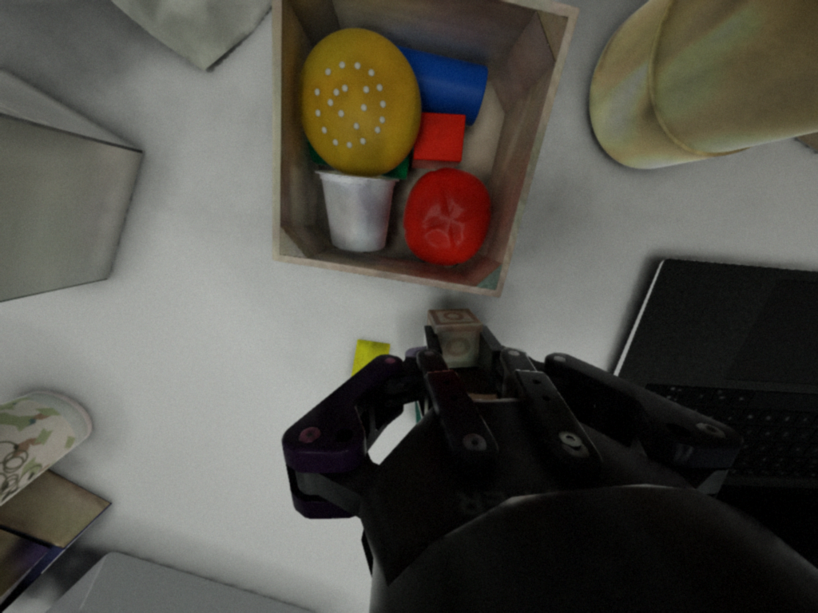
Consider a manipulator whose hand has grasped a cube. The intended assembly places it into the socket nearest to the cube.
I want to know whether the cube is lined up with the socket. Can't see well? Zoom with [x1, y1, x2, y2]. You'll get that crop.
[390, 280, 540, 430]
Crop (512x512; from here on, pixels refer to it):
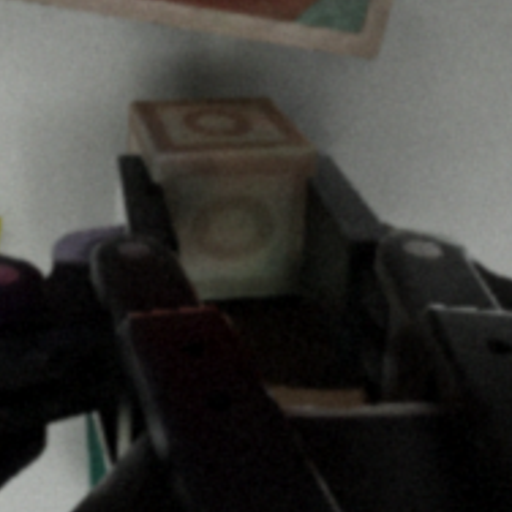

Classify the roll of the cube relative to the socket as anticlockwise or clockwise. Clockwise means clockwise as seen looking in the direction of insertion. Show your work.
Across its leading end, its midline runs from [137, 264] to [281, 256]
Matched to the socket, that would run from [136, 260] to [283, 259]
So it's rolled about 5° anticlockwise
=> Anticlockwise

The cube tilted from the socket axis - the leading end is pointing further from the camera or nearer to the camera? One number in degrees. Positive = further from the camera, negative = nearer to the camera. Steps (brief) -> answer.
Leading end at [210, 260]
20 mm back along its center line: [214, 167]
If it were straight, that would be at [215, 167]
The difference has a component of 0.1 px further from the camera
At about 2.1 px/mm, that's 0.1 / 2.1 = 0.0 mm
Its back end leans asin(0.0 / 20) = 0° that way
=> 0

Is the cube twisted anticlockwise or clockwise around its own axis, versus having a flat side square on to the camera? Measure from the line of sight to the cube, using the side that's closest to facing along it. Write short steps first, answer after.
Across its leading end, its midline runs from [137, 264] to [281, 256]
Square to the camera, that would run from [136, 254] to [285, 266]
So it's rolled about 15° anticlockwise
=> Anticlockwise
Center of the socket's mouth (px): [284, 273]
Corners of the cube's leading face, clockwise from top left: [126, 229], [260, 223], [307, 295], [150, 304]
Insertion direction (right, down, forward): [0.00, 0.95, 0.32]
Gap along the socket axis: 2.4 mm
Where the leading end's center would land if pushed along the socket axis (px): [209, 271]
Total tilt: 0°
